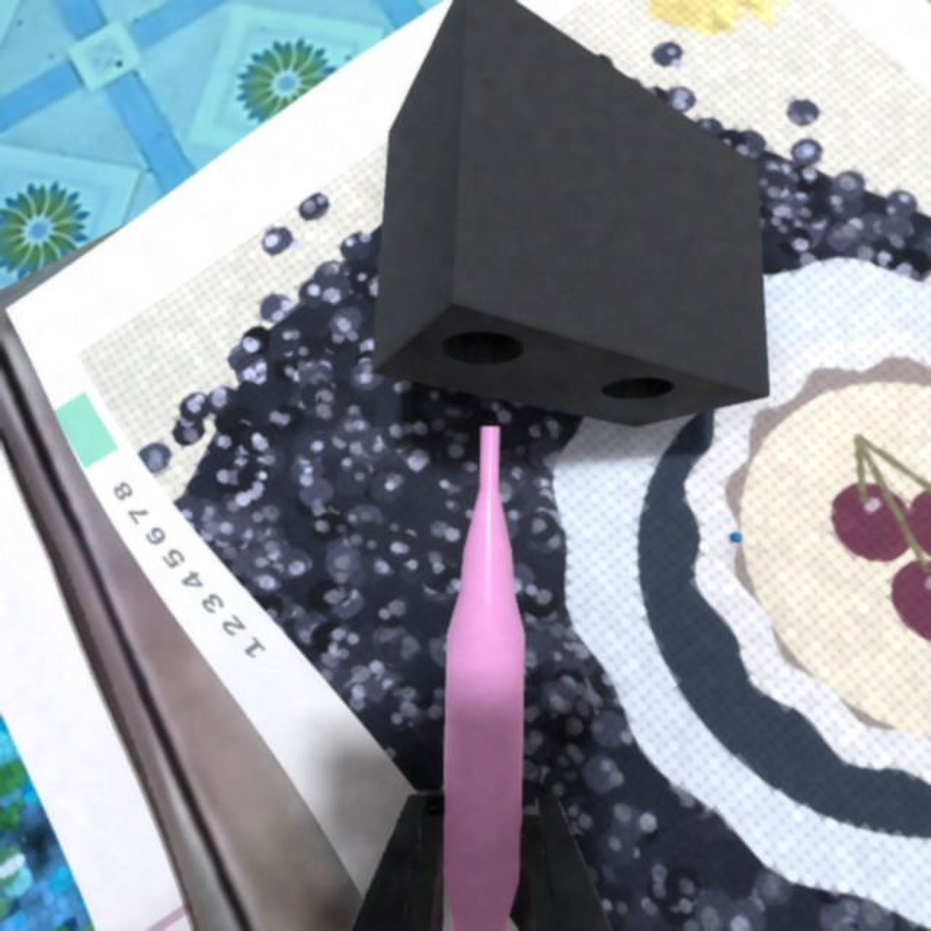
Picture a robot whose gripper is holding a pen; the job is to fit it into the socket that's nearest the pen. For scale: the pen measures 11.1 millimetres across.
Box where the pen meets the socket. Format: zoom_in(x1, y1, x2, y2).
zoom_in(190, 200, 710, 720)
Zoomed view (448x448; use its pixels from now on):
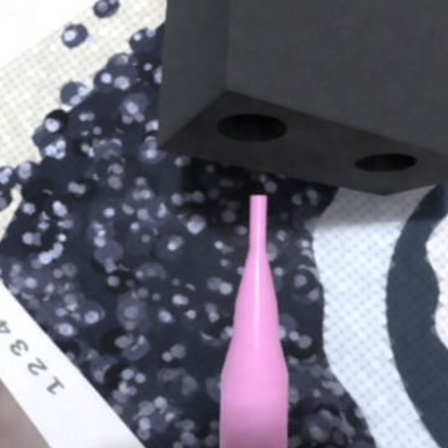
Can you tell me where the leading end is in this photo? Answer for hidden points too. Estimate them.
[258, 196]
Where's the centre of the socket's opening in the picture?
[251, 129]
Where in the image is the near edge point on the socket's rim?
[251, 113]
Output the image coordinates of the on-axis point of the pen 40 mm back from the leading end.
[253, 435]
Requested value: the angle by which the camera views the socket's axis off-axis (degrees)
67.9°
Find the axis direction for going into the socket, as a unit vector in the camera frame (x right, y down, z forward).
[0.04, -0.99, 0.15]
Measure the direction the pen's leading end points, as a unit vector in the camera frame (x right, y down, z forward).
[0.02, -1.00, 0.05]
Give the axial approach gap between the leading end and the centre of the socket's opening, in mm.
13.3 mm
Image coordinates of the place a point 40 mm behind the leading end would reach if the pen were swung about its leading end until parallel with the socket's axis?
[250, 445]
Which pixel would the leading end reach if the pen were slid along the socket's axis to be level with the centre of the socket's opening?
[261, 122]
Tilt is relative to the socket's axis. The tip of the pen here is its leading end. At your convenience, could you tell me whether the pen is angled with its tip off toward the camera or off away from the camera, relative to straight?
Toward
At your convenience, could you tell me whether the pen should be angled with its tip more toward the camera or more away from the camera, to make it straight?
Away
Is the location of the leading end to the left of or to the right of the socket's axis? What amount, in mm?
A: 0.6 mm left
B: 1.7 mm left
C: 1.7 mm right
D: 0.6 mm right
C
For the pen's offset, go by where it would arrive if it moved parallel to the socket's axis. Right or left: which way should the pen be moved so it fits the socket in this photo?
left
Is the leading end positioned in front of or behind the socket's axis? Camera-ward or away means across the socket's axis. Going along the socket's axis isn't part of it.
In front
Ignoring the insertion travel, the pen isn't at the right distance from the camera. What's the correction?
Move it farther from the camera.
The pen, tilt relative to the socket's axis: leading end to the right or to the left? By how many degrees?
Left, 0.9°
